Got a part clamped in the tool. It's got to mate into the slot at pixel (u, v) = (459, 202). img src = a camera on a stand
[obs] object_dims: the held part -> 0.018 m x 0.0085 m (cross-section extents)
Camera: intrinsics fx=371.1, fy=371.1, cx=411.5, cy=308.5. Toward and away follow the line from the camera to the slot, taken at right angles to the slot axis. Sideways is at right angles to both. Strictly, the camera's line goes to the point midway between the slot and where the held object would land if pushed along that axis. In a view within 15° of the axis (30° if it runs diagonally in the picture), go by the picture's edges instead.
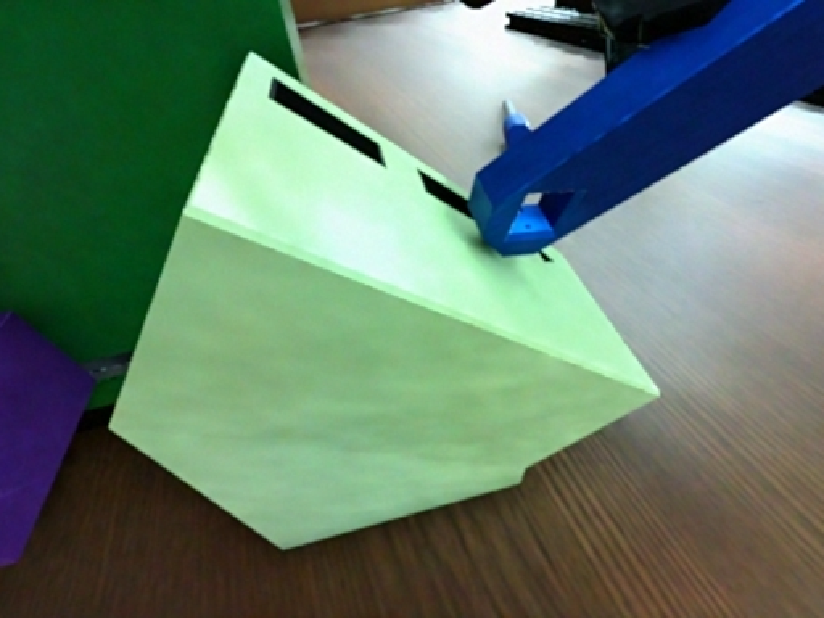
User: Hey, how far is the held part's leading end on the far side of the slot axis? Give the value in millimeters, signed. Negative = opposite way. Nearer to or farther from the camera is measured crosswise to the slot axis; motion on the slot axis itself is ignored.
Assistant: -11
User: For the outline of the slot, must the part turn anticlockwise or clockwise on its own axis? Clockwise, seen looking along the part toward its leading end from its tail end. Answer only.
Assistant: Clockwise
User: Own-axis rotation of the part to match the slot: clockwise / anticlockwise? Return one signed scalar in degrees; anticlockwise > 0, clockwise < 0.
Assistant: -10.5
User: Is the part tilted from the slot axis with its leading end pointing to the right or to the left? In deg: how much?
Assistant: Left, 14.2 degrees
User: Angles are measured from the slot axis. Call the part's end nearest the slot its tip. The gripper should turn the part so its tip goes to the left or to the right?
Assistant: So the tip goes to the right.
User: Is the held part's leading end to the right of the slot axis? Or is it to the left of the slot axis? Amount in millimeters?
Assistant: Right, 7 mm
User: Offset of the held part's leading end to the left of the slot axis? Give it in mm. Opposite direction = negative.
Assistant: -7
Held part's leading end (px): (484, 231)
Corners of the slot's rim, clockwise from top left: (419, 169), (483, 210), (496, 234), (428, 193)
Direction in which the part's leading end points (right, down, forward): [-0.77, 0.47, 0.42]
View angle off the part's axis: 80.6 degrees
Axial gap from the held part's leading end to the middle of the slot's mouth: 2 mm
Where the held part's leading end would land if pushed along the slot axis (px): (476, 240)
